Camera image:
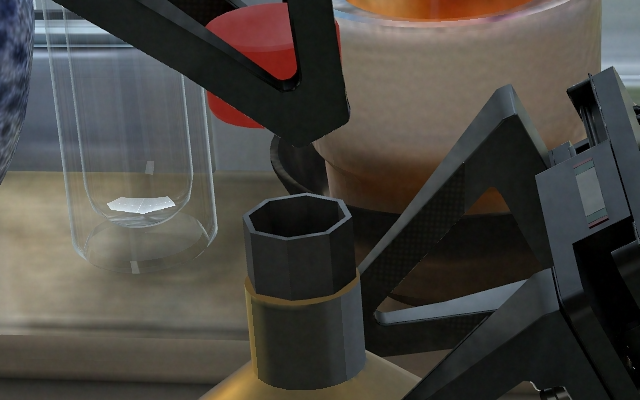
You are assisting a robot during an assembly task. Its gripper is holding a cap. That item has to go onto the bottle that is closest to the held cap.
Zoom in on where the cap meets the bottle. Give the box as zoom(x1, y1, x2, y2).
zoom(100, 0, 460, 360)
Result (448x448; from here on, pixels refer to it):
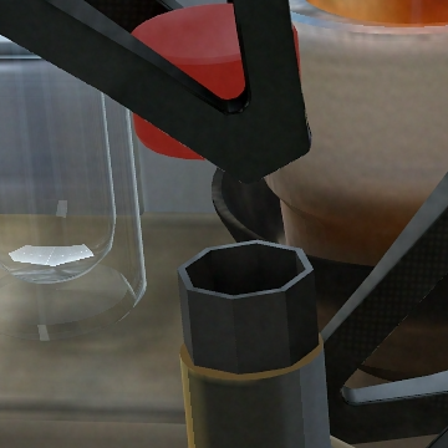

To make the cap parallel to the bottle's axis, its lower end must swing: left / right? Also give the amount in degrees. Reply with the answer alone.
0 degrees

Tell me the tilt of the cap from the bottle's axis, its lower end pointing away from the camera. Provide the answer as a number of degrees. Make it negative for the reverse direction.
1

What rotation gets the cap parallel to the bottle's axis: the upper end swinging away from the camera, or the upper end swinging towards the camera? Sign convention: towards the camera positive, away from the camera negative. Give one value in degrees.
-1

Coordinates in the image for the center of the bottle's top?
(244, 268)

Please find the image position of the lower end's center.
(220, 129)

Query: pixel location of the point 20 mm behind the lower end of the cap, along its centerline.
(210, 30)

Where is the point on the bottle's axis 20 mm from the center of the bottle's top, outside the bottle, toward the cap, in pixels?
(236, 173)

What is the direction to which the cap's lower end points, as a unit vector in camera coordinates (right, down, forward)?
[0.08, 0.90, 0.42]

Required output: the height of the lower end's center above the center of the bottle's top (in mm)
29 mm

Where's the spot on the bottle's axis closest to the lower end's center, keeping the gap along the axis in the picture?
(233, 127)

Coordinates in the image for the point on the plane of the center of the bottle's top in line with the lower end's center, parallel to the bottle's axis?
(232, 270)

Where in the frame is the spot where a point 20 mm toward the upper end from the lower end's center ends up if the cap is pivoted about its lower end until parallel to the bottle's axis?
(211, 30)
